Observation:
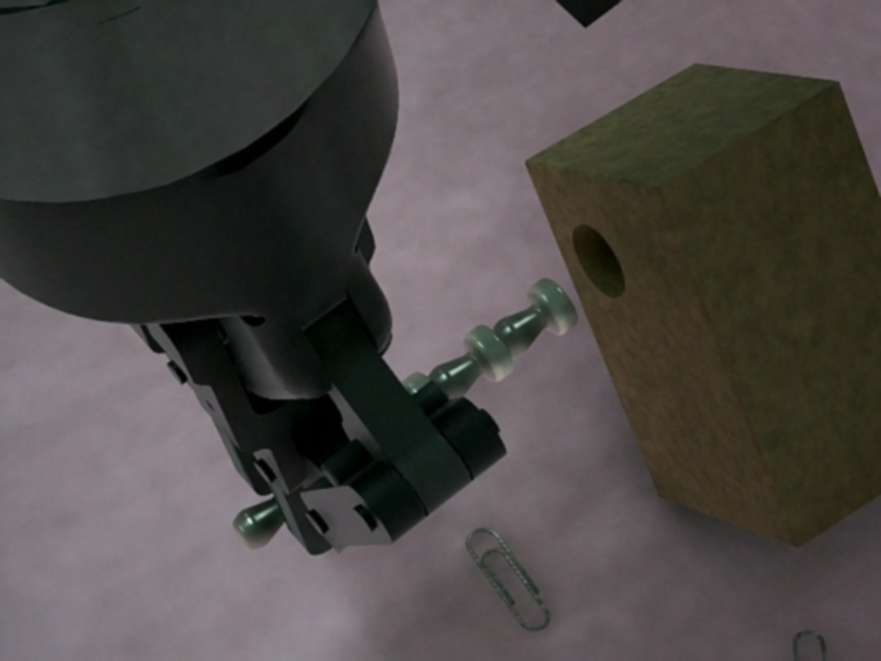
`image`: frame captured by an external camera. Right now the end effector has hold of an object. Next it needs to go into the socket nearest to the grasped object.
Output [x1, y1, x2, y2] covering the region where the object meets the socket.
[440, 160, 750, 470]
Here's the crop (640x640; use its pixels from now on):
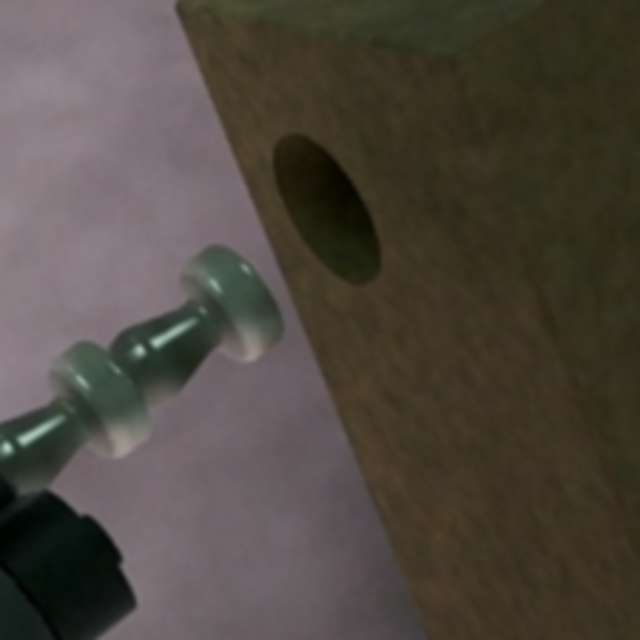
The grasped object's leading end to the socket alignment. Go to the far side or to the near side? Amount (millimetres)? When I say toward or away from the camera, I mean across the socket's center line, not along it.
6.1 mm to the far side
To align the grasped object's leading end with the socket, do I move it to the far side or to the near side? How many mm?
6.1 mm to the far side
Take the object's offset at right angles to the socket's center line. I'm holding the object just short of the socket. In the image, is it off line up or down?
down
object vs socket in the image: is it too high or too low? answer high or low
low
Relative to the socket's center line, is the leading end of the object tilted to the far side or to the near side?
Near side
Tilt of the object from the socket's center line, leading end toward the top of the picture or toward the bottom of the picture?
Up
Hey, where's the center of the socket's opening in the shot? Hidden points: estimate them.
(326, 210)
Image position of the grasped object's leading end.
(251, 288)
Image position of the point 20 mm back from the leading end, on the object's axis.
(91, 406)
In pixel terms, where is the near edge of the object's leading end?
(266, 280)
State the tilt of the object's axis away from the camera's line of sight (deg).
74
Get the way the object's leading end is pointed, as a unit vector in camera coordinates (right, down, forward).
[0.78, -0.57, 0.24]
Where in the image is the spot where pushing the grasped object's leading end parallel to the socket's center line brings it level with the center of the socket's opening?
(362, 221)
